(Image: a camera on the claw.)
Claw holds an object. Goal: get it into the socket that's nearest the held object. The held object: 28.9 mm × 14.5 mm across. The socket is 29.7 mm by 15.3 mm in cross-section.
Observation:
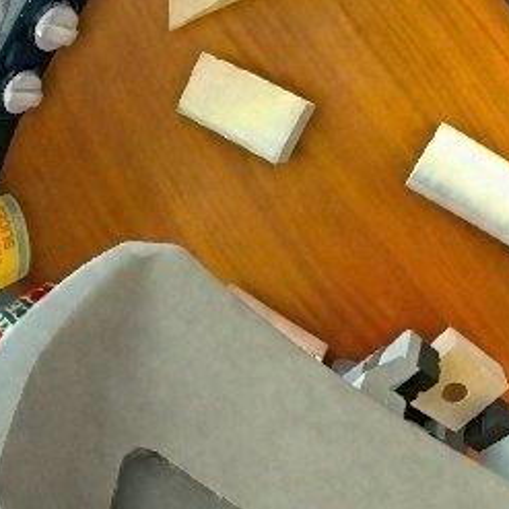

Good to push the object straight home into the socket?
No. Tilt the object's back end 13.2° down in the image and 17.2° towards the camera, pivoting on its leading end. Shift the object 2.2 mm away from the camera. Then guide it straight in.

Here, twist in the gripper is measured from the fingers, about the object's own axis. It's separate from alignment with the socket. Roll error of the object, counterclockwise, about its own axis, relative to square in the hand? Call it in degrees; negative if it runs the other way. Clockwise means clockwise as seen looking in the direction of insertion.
1.3

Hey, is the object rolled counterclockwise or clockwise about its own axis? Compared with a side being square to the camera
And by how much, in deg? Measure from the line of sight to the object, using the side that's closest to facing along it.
Counterclockwise, 29.9°

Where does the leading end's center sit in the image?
(427, 404)

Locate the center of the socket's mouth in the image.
(420, 408)

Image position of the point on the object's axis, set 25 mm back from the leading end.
(471, 364)

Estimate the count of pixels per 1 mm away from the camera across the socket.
1.8

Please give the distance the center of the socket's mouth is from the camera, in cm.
15.6 cm

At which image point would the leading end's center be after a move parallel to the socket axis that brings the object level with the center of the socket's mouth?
(416, 409)

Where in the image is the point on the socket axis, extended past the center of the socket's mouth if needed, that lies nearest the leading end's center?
(431, 403)
